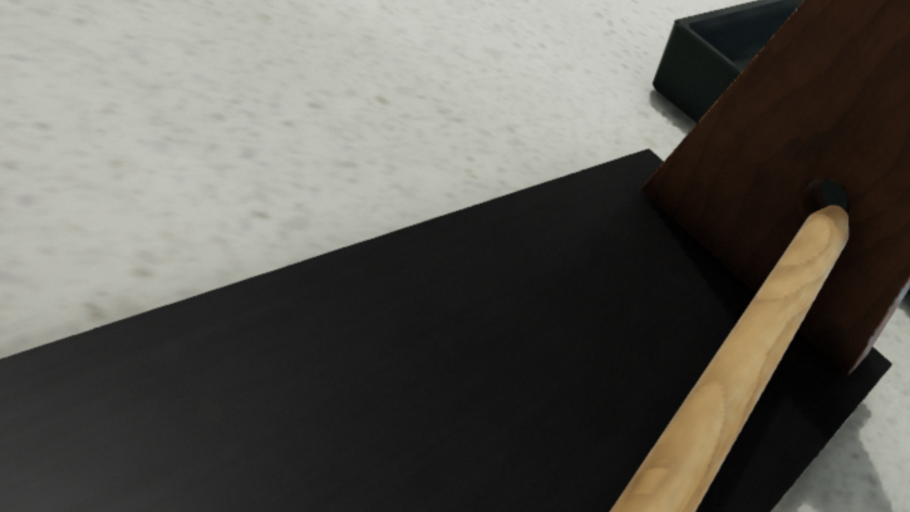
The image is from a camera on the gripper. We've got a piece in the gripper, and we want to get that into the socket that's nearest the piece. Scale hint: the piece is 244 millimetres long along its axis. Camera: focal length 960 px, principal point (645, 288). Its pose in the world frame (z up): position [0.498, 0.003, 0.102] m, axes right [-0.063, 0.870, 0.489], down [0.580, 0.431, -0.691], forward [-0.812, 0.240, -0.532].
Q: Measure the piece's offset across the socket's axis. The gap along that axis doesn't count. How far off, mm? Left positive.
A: -4 mm
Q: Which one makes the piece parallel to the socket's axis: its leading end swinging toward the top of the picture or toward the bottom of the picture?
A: Down
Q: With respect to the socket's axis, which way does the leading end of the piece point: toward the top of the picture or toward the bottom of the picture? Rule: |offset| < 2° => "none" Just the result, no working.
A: Up
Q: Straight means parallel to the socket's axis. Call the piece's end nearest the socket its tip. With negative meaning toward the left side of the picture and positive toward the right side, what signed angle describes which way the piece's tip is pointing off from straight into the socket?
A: -5.9°
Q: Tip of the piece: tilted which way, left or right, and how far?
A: 5.9° to the left
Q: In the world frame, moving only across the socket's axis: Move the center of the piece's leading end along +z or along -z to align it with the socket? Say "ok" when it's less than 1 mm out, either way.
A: ok
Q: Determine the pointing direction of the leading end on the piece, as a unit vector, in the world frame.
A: [-0.94, 0.34, 0.08]
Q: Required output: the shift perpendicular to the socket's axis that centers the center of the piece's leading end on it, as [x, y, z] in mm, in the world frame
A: [-1.9, -3.3, -0.7]
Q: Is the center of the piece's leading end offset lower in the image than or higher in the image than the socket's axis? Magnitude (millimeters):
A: 2 mm lower
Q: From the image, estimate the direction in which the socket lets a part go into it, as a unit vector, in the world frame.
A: [-0.86, 0.51, 0.00]
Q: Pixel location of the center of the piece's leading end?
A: (834, 218)
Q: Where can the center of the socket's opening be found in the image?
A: (823, 202)
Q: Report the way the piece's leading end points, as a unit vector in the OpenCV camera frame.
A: [0.40, -0.45, 0.80]
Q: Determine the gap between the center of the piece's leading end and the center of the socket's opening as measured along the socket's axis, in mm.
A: 4
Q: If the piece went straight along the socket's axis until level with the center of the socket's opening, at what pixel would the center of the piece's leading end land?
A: (841, 213)
